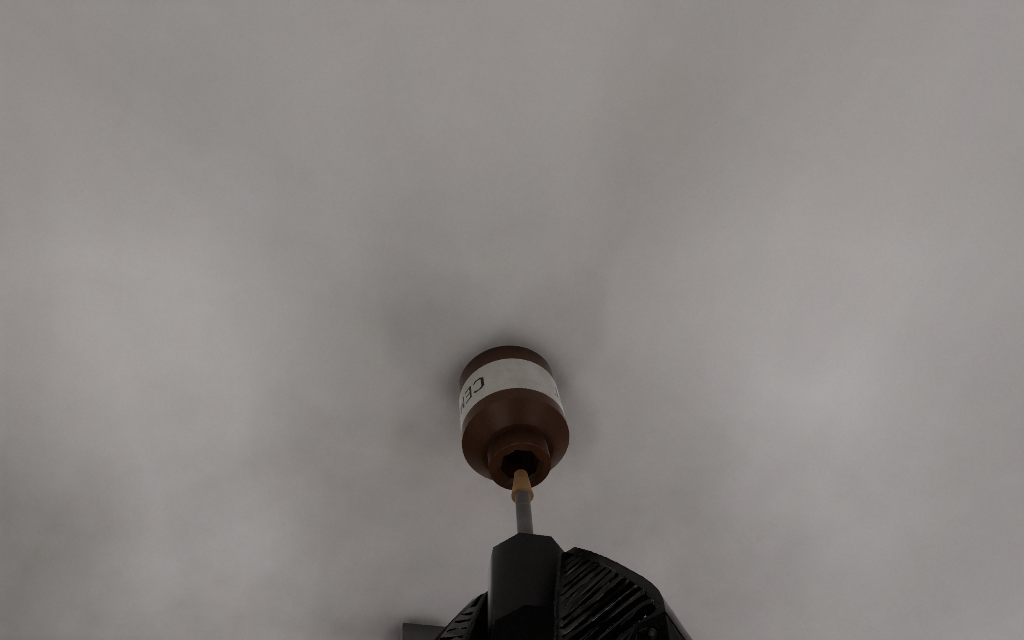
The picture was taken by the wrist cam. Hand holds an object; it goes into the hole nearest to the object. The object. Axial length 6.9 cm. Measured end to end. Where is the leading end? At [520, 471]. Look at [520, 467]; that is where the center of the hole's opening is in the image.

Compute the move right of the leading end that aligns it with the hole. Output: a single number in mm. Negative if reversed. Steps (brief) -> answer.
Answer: Leading end at [520, 471], hole at [520, 467]
Gap along the axis ≈ 2.6 mm
Pushed straight in, it lands at [519, 466]
Its miss has a component of 0.5 px left
Scale that way ≈ 2.85 px/mm
Offset = 0.5 / 2.85 = 0.2 mm
Answer: 0.2
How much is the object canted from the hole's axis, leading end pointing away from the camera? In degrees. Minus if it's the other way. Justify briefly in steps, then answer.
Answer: If it were straight, the object would be seen about 42° from end-on
It's seen about 37° from end-on
Its tail end leans 42 - 37 = 5° closer to the camera, so its leading end points farther from the camera
Answer: 5
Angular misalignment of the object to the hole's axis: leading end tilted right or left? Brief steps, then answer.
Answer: Leading end at [520, 471]
50 mm back along its center line: [529, 580]
If it were straight, that would be at [540, 592]
The difference has a component of 9.4 px left
At about 3.55 px/mm, that's 9.4 / 3.55 = 2.6 mm
Its tail end leans asin(2.6 / 50) = 3° that way, so its leading end points right
Answer: right
